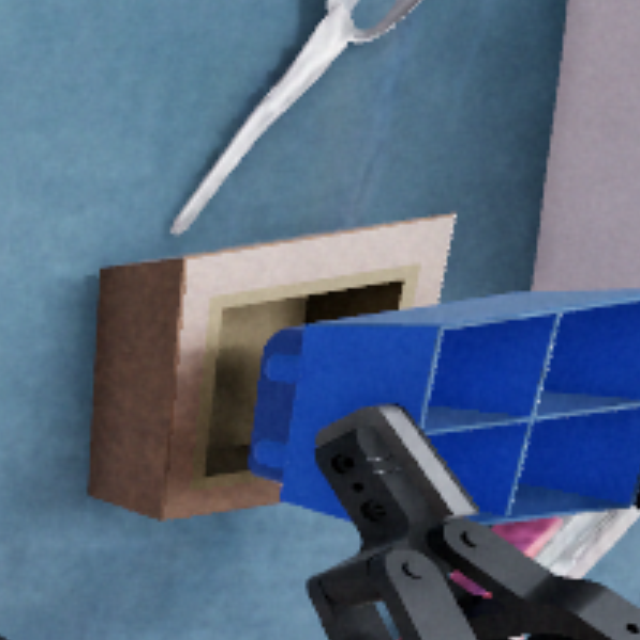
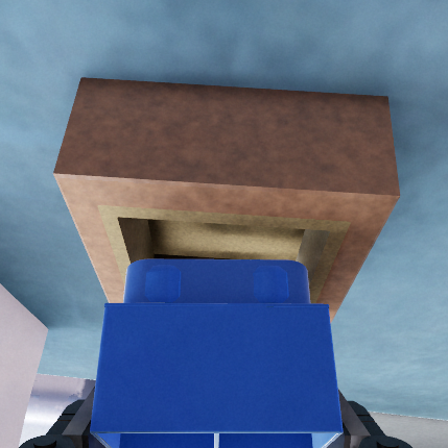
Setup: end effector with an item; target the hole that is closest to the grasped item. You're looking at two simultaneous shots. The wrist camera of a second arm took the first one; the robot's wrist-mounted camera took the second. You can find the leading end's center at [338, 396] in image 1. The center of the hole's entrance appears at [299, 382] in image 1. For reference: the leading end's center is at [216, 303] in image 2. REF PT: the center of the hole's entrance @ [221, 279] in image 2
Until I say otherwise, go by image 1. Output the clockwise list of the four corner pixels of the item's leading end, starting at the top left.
[264, 330], [440, 304], [408, 459], [245, 480]
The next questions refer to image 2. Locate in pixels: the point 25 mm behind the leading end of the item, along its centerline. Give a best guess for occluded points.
[216, 368]
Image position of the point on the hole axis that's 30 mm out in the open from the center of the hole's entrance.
[215, 351]
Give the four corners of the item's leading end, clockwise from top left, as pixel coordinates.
[122, 258], [311, 259], [285, 336], [147, 336]
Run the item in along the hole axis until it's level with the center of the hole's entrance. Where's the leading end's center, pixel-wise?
[219, 273]
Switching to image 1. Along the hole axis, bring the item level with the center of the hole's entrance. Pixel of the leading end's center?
[300, 393]
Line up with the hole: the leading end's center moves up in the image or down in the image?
up
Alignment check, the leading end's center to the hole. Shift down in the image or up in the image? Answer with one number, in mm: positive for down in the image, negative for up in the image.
-4
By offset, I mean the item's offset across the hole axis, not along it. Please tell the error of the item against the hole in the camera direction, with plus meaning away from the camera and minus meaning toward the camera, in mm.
+2 mm
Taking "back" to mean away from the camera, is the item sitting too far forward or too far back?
too far back
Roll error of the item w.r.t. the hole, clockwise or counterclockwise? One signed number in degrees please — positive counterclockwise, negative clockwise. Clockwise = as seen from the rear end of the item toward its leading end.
0
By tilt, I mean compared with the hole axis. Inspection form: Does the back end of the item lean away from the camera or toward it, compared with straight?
The back end leans 4° toward the camera.
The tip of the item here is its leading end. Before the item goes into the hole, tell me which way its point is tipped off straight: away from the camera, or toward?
Away
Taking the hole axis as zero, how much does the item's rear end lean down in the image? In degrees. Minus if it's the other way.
1
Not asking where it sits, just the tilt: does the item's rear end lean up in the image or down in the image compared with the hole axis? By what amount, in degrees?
1° down
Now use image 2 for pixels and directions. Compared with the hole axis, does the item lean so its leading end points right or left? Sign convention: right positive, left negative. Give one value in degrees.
-4
